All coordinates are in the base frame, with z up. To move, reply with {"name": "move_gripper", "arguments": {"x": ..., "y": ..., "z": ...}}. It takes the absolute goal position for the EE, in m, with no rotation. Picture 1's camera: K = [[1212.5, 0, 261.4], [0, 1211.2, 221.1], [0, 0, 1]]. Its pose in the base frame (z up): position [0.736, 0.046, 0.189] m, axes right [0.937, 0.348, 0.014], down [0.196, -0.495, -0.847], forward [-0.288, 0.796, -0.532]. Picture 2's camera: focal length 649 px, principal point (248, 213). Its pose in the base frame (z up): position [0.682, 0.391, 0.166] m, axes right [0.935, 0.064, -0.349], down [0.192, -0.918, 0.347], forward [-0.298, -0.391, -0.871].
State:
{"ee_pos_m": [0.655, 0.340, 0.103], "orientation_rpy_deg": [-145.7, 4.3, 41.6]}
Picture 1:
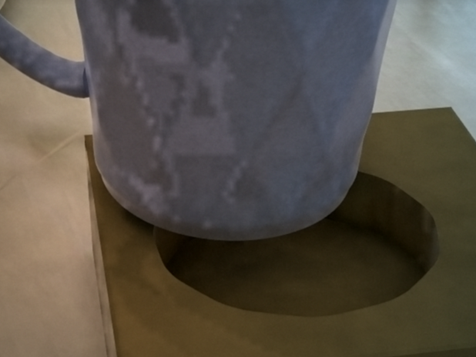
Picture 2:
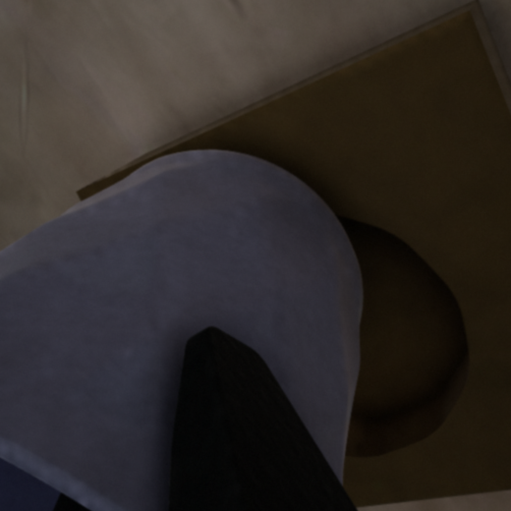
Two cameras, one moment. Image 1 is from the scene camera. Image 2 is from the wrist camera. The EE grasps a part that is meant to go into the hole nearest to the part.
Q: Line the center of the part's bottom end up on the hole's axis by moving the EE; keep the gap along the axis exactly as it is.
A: {"name": "move_gripper", "arguments": {"x": 0.681, "y": 0.324, "z": 0.103}}

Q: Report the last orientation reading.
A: [-145.7, 4.3, 41.6]
